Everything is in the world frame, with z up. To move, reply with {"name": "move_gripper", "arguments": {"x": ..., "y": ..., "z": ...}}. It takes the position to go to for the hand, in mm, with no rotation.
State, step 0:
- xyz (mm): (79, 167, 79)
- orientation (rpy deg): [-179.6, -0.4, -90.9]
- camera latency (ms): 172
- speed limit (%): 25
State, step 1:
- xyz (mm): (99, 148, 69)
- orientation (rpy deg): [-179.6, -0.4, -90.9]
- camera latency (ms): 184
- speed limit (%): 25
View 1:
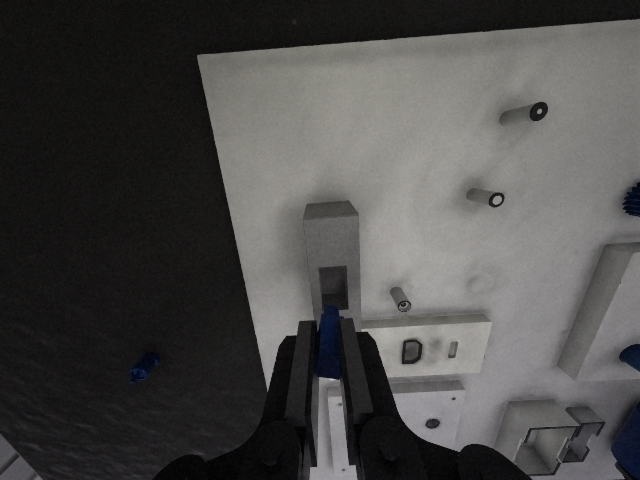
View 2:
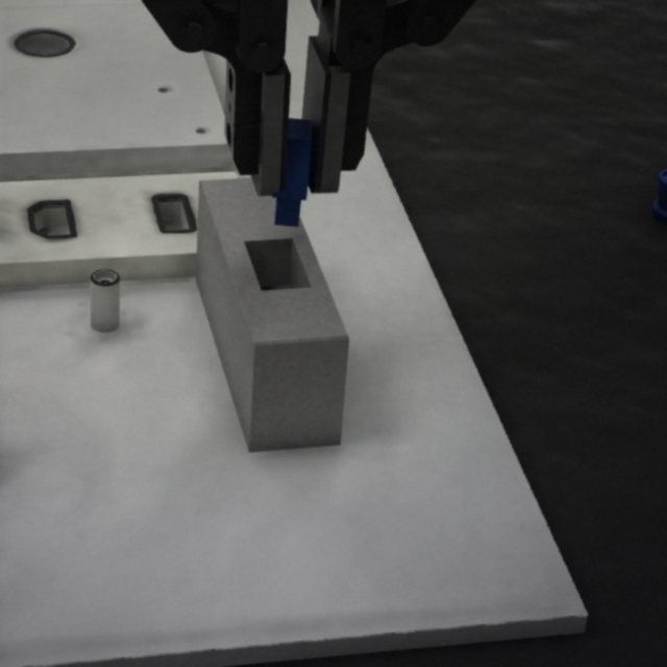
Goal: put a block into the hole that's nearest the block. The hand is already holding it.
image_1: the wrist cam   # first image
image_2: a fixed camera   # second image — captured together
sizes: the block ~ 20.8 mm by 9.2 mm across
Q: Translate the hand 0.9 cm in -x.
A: {"name": "move_gripper", "arguments": {"x": 90, "y": 148, "z": 69}}

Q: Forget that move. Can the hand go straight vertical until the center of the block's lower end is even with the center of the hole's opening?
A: {"name": "move_gripper", "arguments": {"x": 99, "y": 148, "z": 57}}

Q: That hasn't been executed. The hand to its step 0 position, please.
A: {"name": "move_gripper", "arguments": {"x": 79, "y": 167, "z": 79}}
